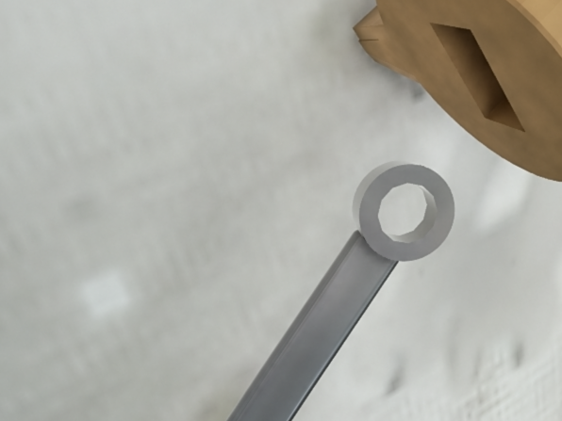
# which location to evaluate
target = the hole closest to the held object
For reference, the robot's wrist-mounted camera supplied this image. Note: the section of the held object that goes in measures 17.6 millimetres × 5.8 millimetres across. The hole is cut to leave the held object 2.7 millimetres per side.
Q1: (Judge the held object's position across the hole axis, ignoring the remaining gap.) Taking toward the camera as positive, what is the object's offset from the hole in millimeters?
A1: -8 mm

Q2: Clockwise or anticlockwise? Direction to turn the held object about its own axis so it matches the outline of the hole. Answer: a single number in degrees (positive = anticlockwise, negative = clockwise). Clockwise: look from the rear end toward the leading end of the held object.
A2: -19

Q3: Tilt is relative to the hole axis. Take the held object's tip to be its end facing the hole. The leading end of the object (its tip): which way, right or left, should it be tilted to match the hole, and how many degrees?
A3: Right, 11°

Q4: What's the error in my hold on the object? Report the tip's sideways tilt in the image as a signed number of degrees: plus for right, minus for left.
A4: -11°

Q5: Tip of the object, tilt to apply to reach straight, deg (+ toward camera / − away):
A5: -9°

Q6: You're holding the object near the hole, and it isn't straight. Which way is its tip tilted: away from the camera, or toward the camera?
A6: toward

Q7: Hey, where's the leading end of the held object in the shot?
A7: [430, 169]

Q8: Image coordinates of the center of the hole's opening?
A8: [478, 78]

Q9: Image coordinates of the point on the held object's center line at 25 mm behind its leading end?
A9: [354, 285]

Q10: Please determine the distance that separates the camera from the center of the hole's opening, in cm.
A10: 10.6 cm

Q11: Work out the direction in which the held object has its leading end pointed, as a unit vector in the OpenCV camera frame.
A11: [0.55, -0.84, 0.03]

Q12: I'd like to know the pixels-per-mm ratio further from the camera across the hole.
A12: 2.3

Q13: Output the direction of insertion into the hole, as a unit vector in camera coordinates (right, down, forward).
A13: [0.69, -0.70, 0.18]

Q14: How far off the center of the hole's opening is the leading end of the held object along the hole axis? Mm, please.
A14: 16 mm

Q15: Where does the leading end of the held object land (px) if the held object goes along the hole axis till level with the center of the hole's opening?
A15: [488, 111]

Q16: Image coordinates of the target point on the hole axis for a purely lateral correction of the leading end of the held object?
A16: [415, 140]
